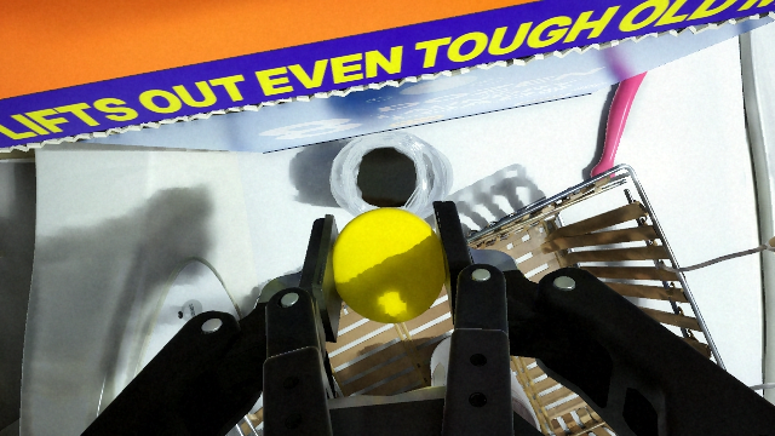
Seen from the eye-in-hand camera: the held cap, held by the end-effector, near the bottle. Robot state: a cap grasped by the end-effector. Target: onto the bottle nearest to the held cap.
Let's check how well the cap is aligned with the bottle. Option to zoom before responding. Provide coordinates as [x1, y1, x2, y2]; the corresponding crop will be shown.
[240, 56, 620, 436]
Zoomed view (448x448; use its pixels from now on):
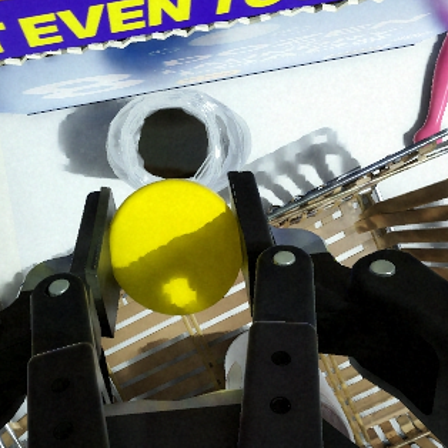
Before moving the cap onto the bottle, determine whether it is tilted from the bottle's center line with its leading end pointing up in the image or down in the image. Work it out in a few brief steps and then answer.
Leading end at (177, 241)
10 mm back along its center line: (175, 244)
If it were straight, that would be at (176, 249)
The difference has a component of 4.2 px up in the image
At about 3.74 px/mm, that's 4.2 / 3.74 = 1.1 mm
Its back end leans asin(1.1 / 10) = 6° that way, so its leading end points down in the image
Final answer: Down
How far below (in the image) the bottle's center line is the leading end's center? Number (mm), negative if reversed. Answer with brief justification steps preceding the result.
Leading end at (177, 241), bottle at (169, 145)
Gap along the axis ≈ 29.0 mm
Pushed straight on, it lands at (180, 224)
Its miss has a component of 79.5 px down in the image
Scale that way ≈ 3.03 px/mm
Offset = 79.5 / 3.03 = 26.2 mm
Final answer: 26.2
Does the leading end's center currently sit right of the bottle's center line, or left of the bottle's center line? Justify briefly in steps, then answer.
Leading end at (177, 241), bottle at (169, 145)
Gap along the axis ≈ 29.0 mm
Pushed straight on, it lands at (180, 224)
Its miss has a component of 10.8 px right
Scale that way ≈ 3.04 px/mm
Offset = 10.8 / 3.04 = 3.6 mm
Final answer: Right
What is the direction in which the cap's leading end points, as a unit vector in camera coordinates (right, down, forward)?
[0.06, 0.00, 1.00]
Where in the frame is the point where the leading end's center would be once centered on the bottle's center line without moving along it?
(164, 147)
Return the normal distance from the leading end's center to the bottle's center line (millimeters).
26.5 mm
